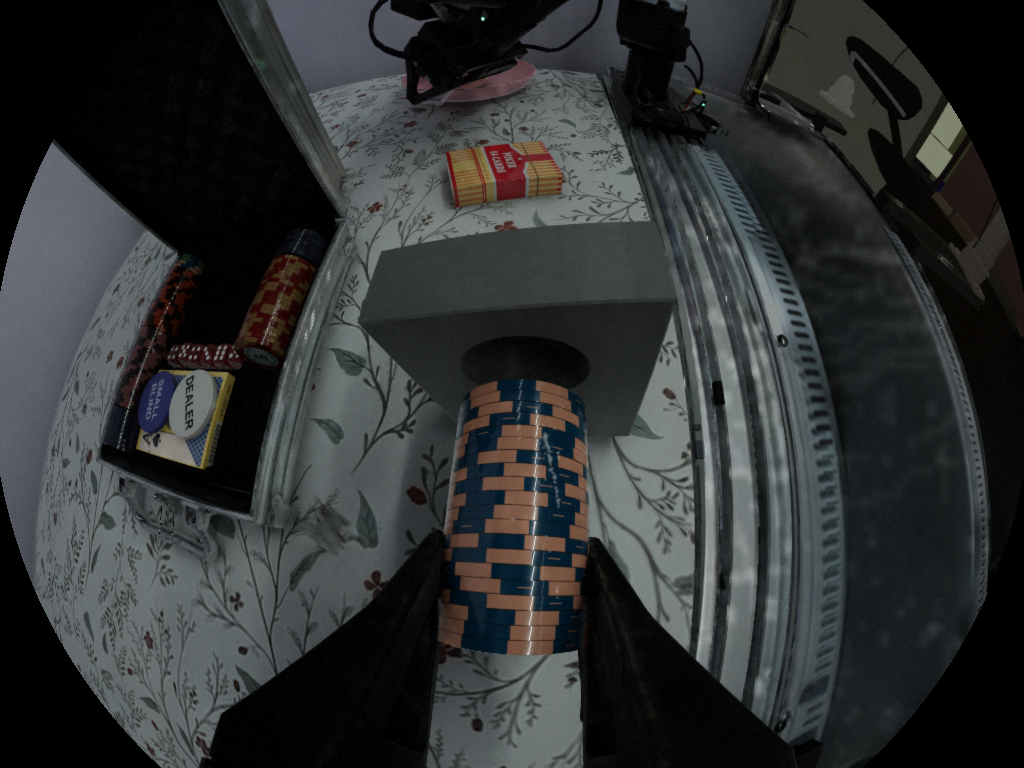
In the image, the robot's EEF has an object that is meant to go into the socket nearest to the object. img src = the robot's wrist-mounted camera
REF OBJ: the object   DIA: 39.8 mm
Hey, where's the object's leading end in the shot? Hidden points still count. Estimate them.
(523, 413)
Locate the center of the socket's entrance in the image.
(525, 370)
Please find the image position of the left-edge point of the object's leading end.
(461, 410)
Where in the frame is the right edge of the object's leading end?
(585, 415)
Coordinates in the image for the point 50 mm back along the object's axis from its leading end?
(514, 576)
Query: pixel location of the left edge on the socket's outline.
(460, 368)
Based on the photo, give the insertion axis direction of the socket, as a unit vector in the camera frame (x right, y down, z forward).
[0.05, -0.91, 0.41]
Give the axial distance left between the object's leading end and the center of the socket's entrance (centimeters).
1.25 cm
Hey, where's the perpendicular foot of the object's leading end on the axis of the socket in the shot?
(523, 407)
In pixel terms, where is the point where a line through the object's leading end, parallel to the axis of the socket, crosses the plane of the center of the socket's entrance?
(524, 377)
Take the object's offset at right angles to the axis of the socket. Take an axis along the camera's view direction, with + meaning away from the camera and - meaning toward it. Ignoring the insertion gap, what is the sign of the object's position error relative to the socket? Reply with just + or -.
+
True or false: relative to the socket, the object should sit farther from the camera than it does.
False
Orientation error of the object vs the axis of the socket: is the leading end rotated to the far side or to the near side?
far side
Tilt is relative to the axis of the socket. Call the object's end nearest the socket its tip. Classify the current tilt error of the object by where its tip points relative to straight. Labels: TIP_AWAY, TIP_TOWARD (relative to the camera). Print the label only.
TIP_AWAY
